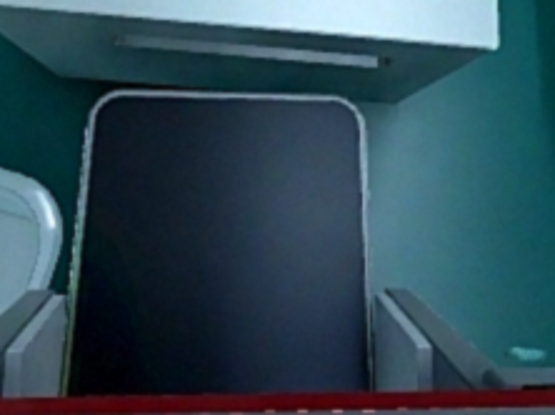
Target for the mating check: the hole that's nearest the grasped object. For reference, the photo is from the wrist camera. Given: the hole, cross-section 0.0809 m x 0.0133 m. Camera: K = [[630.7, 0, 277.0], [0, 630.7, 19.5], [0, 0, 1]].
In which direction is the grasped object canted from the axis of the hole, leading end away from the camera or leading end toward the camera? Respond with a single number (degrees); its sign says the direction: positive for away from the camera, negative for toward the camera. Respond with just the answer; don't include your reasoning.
4

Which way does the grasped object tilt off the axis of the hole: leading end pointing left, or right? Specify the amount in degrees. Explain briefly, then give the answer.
Leading end at [229, 93]
50 mm back along its center line: [223, 280]
If it were straight, that would be at [212, 278]
The difference has a component of 11.6 px right
At about 3.78 px/mm, that's 11.6 / 3.78 = 3.1 mm
Its tail end leans asin(3.1 / 50) = 4° that way, so its leading end points left
Answer: Left, 4 deg
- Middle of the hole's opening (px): [252, 51]
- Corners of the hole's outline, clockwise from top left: [106, 33], [397, 58], [386, 68], [114, 44]
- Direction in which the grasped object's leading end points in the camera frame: [0.00, -0.94, 0.34]

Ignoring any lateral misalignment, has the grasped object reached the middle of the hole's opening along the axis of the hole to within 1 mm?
No
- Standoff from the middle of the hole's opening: 11.8 mm
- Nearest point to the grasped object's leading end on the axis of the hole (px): [249, 92]
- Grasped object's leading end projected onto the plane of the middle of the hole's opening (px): [233, 53]
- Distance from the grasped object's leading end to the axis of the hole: 7.6 mm
